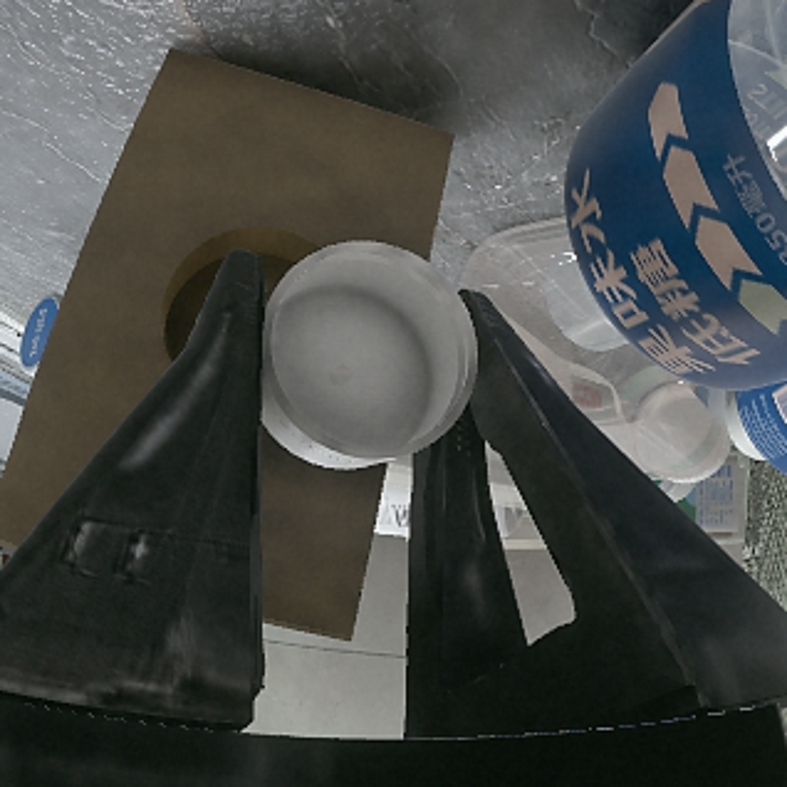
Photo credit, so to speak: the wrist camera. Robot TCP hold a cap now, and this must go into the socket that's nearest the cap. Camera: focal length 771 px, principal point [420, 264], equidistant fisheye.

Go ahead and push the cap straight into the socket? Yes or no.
No. Tilt the cap's back end 3 degrees left, pivoting on its leading end. Move the cap 16.1 mm left and 8.3 mm to the far side. Then guide it straight in.
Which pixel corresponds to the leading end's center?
[340, 376]
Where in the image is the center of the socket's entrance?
[261, 318]
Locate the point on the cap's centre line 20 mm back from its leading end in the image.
[372, 346]
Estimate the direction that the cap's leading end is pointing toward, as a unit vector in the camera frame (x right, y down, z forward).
[-0.31, 0.33, 0.89]
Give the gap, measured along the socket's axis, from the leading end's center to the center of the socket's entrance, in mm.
14.4 mm
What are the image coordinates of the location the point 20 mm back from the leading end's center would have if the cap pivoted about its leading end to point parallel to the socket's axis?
[366, 339]
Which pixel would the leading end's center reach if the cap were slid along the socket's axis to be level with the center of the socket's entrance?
[326, 396]
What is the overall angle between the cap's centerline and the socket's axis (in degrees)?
4 degrees
